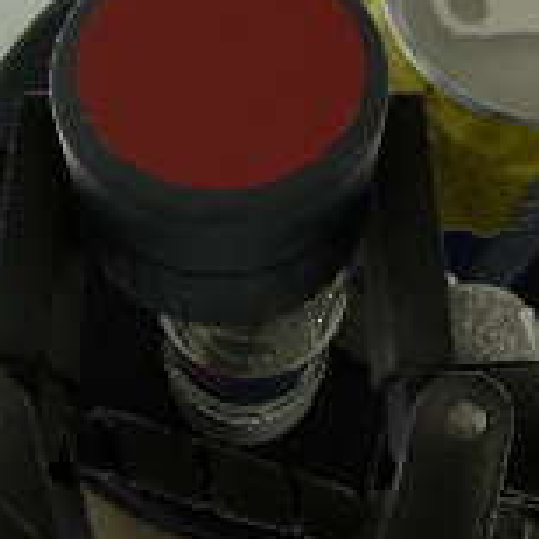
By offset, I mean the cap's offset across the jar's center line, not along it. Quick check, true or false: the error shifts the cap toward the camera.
True
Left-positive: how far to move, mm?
-5.3 mm
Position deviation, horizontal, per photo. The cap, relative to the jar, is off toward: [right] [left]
Left
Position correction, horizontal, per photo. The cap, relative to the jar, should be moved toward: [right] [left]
Right
